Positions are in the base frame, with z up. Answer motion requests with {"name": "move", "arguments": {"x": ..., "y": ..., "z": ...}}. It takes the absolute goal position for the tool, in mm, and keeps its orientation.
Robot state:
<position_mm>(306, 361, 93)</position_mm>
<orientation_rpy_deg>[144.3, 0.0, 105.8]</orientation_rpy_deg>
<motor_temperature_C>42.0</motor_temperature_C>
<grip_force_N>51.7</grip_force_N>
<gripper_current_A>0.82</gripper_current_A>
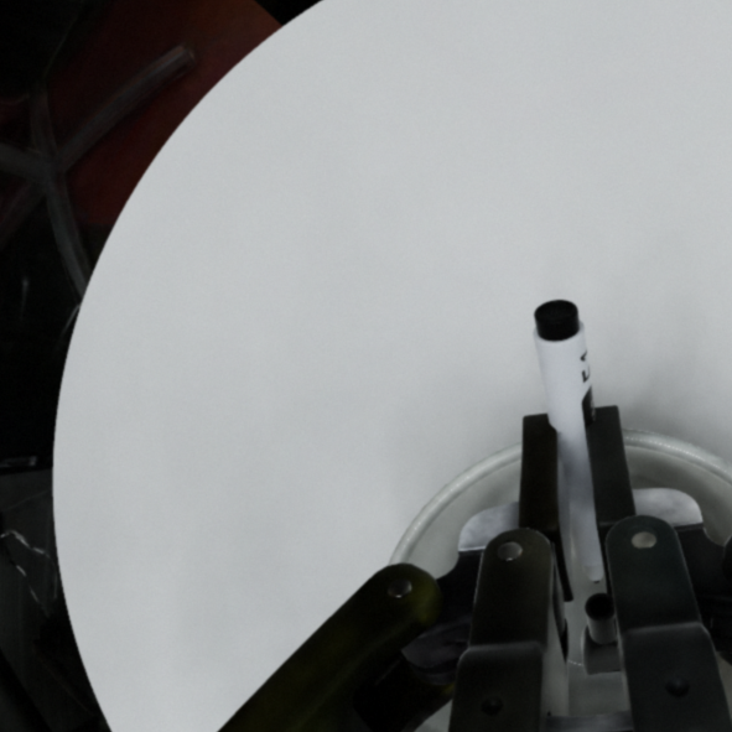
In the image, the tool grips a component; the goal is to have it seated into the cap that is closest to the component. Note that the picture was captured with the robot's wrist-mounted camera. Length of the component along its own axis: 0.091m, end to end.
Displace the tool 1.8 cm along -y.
{"name": "move", "arguments": {"x": 306, "y": 343, "z": 93}}
